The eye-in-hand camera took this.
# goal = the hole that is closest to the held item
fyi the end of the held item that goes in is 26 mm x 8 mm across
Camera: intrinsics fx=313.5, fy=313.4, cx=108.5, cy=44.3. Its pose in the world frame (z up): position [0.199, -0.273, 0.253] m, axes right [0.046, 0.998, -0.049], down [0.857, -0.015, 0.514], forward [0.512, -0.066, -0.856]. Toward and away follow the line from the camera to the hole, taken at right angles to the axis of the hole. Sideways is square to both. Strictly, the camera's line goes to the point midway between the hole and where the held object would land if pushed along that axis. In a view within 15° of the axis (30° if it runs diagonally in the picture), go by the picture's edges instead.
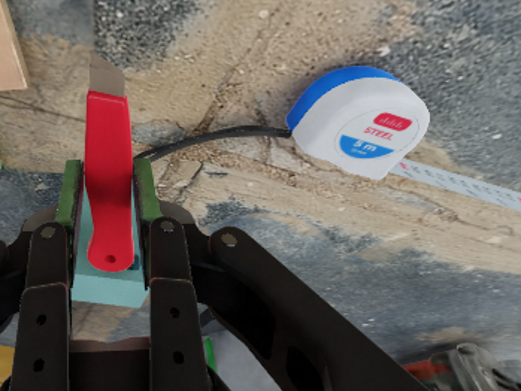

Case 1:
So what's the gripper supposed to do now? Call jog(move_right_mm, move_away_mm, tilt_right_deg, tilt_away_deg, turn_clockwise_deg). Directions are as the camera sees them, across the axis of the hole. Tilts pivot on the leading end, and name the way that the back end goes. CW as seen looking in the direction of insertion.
jog(2.4, 11.6, 13, 1, -2)
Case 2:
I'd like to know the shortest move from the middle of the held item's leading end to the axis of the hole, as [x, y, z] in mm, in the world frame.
[1.6, 6.5, -9.8]
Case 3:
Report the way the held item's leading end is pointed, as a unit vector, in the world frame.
[1.00, -0.02, 0.07]
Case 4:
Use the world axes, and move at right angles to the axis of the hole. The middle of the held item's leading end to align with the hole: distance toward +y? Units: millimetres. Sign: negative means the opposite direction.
6
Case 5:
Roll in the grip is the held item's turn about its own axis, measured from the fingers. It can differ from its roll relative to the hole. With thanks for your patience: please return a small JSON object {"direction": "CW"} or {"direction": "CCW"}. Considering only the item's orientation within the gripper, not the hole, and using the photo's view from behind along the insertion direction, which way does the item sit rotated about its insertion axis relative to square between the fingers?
{"direction": "CW"}
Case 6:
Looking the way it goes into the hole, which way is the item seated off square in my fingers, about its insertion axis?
Clockwise
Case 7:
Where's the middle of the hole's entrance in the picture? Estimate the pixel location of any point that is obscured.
(117, 259)
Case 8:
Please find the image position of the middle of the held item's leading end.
(110, 265)
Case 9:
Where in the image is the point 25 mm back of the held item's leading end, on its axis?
(109, 239)
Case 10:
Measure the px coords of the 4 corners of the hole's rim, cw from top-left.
(96, 248), (139, 254), (139, 271), (95, 265)
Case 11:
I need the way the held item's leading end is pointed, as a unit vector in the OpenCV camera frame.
[0.02, 0.89, 0.46]
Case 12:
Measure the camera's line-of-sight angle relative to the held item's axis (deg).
28
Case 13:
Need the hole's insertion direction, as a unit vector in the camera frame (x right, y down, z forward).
[-0.19, 0.84, 0.51]
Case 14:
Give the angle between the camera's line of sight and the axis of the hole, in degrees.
27
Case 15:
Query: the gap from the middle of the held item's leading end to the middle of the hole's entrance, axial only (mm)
13
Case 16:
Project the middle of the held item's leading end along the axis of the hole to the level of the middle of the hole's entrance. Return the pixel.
(106, 276)
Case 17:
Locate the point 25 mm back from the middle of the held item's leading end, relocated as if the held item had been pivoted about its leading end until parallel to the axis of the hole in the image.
(120, 243)
